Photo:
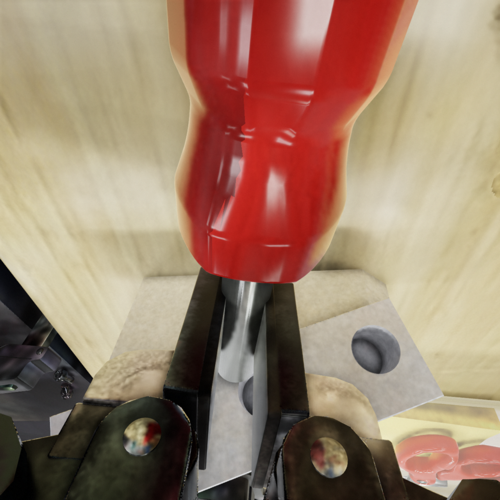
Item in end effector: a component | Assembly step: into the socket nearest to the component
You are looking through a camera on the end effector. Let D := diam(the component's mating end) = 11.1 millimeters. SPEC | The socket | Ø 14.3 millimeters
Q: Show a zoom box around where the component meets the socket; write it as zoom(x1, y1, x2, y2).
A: zoom(120, 260, 330, 470)
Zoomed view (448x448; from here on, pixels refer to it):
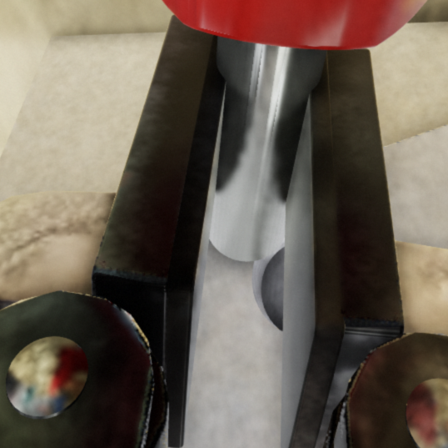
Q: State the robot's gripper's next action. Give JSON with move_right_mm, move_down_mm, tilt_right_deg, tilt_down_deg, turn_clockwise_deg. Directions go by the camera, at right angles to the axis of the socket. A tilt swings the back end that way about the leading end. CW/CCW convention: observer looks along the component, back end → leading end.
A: {"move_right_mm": 7.8, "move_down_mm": 6.6, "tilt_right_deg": -8, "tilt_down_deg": 19, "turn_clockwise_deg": 0}
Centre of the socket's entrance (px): [304, 277]
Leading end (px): [246, 224]
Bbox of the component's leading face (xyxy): [205, 187, 286, 263]
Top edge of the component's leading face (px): [246, 187]
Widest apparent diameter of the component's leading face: 81 px
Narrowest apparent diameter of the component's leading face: 76 px
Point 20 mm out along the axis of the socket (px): [301, 260]
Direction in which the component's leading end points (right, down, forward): [-0.10, 0.72, 0.68]
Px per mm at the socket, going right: 7.4
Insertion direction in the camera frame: [0.05, 0.46, 0.88]
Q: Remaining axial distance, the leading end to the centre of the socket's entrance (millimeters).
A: Hard to tell from nearly end-on: probably 0 to 8 mm. A side view would settle it.
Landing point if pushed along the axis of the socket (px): [247, 227]
